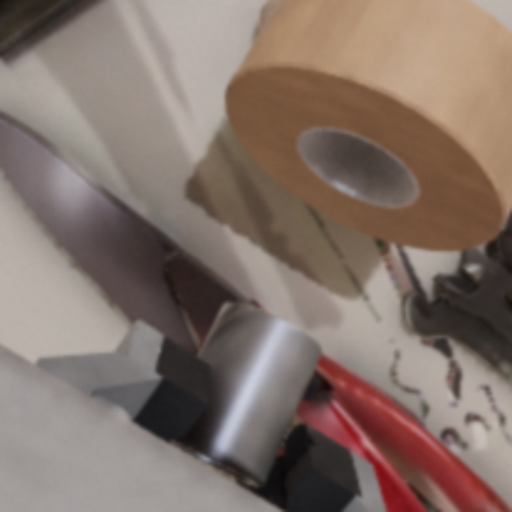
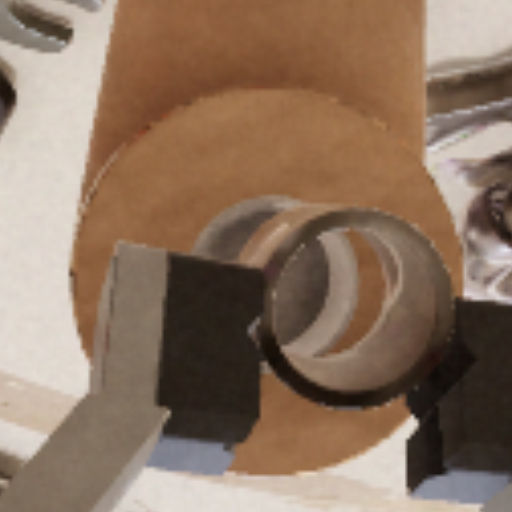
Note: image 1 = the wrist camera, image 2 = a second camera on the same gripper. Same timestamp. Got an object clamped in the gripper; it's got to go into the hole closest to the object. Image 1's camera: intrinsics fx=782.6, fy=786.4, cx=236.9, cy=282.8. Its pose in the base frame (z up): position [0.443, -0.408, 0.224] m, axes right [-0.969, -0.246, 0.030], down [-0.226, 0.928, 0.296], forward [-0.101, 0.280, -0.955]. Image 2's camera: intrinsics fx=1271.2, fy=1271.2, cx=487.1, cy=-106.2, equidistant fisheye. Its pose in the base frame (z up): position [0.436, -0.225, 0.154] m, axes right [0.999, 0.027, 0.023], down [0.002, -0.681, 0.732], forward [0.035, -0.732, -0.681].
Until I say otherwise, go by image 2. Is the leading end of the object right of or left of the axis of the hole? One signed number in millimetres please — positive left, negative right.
0.5
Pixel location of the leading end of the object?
(317, 288)
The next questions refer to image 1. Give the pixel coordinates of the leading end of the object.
(272, 327)
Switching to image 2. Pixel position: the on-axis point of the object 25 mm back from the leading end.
(354, 309)
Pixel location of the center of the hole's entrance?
(272, 284)
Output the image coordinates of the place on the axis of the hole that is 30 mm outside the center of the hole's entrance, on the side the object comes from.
(313, 302)
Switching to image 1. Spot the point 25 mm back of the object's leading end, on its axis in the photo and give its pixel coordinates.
(213, 454)
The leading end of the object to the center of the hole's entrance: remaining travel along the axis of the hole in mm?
34.5 mm
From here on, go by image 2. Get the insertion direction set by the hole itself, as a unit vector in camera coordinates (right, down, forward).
[-0.33, 0.23, 0.92]
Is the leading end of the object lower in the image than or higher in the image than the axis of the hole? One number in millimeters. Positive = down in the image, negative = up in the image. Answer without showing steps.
-2.0
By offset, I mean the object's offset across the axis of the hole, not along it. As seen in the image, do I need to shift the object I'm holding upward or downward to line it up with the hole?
downward
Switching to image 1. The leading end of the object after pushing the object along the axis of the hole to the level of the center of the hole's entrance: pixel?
(355, 173)
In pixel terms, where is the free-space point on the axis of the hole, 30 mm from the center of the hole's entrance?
(284, 303)
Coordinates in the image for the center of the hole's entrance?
(356, 169)
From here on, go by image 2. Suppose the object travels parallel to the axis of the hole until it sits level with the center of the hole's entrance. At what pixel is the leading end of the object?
(269, 271)
